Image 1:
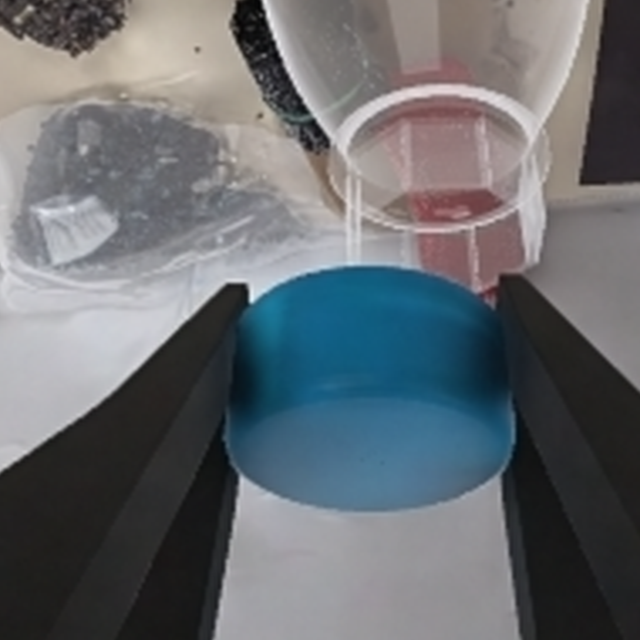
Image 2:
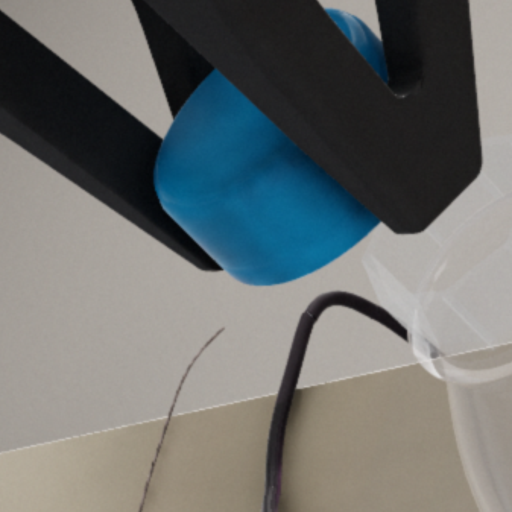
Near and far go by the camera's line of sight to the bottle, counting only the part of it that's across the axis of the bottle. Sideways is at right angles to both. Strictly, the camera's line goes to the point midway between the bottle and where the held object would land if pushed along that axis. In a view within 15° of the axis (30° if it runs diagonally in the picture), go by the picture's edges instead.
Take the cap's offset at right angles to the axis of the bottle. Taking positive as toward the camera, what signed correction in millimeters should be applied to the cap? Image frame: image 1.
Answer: +2.2 mm
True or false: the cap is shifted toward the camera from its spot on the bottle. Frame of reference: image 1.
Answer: False
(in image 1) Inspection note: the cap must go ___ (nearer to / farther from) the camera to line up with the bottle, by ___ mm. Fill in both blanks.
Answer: Nearer to, 2.2 mm
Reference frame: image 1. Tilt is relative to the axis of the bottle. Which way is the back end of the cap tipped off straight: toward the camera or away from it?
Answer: The back end is tipped toward the camera.
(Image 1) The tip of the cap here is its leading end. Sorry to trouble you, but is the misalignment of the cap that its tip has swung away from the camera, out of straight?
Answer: Yes
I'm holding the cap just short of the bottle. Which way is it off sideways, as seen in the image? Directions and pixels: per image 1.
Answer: Left.
